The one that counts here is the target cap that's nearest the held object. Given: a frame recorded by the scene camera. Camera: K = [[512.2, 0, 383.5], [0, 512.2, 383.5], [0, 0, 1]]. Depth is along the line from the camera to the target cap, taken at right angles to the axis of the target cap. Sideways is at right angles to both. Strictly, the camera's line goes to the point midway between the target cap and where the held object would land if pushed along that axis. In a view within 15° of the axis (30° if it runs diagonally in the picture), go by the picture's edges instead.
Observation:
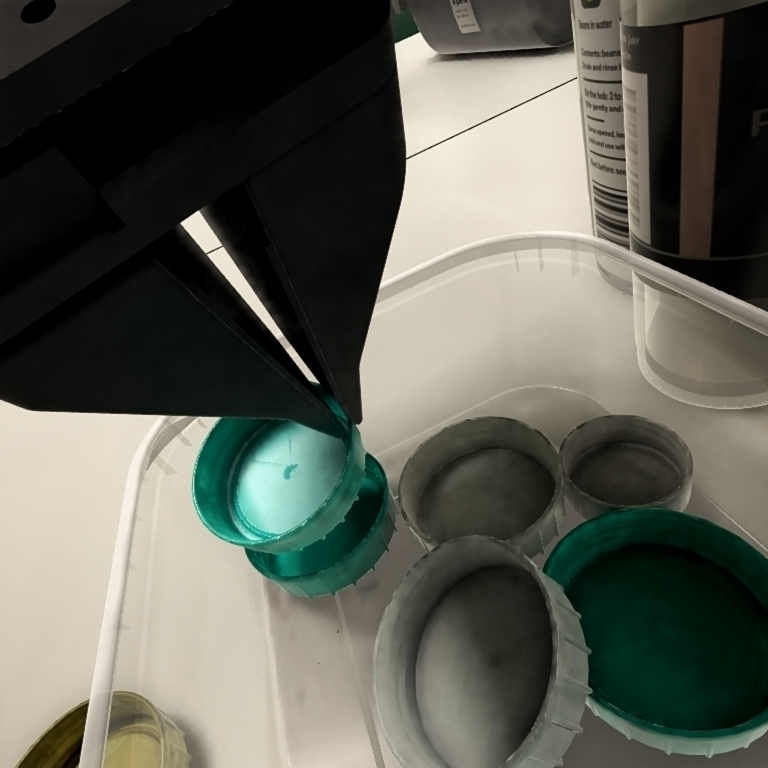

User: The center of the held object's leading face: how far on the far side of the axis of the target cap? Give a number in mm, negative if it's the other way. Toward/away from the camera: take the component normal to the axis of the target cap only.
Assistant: +0.2
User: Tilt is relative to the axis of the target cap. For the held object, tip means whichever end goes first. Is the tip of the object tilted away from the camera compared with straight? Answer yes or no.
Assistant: yes
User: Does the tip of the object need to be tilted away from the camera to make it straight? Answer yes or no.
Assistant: no
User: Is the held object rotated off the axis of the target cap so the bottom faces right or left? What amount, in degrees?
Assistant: 9 deg right
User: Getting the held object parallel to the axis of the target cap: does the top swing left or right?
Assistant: Right
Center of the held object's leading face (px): (293, 474)
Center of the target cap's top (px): (314, 505)
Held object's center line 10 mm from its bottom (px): (273, 458)
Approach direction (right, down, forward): [0.33, 0.74, 0.59]
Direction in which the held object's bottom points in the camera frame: [0.30, 0.52, 0.80]
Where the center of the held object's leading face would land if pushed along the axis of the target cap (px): (313, 504)
